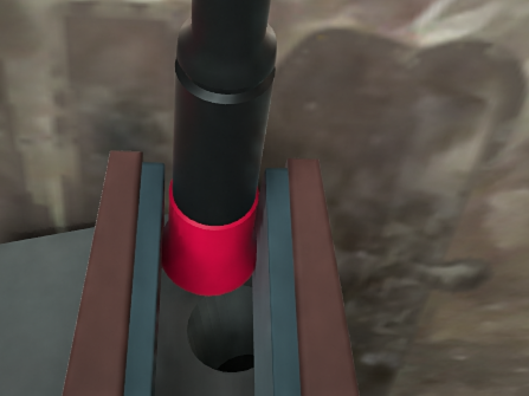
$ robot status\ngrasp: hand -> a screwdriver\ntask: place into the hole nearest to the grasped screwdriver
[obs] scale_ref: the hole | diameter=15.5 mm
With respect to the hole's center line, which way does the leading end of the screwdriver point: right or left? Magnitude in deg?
9.1° left

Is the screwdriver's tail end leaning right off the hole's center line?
yes

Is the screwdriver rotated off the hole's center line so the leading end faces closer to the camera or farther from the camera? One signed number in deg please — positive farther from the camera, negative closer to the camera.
8.4

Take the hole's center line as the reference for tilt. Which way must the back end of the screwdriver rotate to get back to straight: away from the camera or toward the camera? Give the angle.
Away from the camera, 8.4°
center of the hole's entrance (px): (234, 326)
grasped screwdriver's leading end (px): (208, 253)
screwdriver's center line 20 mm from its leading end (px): (215, 170)
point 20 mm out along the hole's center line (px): (218, 249)
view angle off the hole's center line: 32.4°
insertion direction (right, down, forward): [0.12, 0.78, 0.61]

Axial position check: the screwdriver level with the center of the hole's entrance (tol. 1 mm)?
no
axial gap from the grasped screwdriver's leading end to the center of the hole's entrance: 19.5 mm
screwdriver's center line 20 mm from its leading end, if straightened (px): (187, 157)
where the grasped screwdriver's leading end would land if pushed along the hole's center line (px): (224, 327)
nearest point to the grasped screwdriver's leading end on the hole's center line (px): (219, 251)
